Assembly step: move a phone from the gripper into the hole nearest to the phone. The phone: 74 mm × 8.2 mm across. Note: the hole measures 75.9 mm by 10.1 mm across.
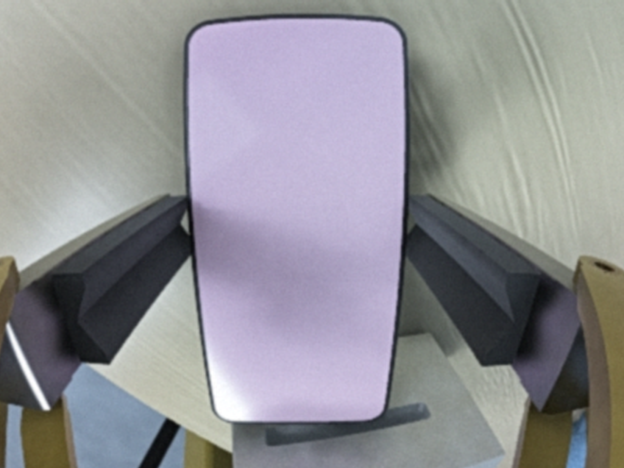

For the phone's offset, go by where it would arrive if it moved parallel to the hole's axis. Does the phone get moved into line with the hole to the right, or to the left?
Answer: right
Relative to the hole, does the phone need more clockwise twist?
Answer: No.
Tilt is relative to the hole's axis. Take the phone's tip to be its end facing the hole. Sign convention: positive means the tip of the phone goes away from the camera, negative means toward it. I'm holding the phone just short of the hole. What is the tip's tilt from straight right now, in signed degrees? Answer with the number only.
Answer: -14
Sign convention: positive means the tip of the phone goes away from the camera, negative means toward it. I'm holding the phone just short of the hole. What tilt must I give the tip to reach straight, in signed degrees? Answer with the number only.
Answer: 14
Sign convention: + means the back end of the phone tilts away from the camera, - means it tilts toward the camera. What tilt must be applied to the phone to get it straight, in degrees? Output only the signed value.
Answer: -14
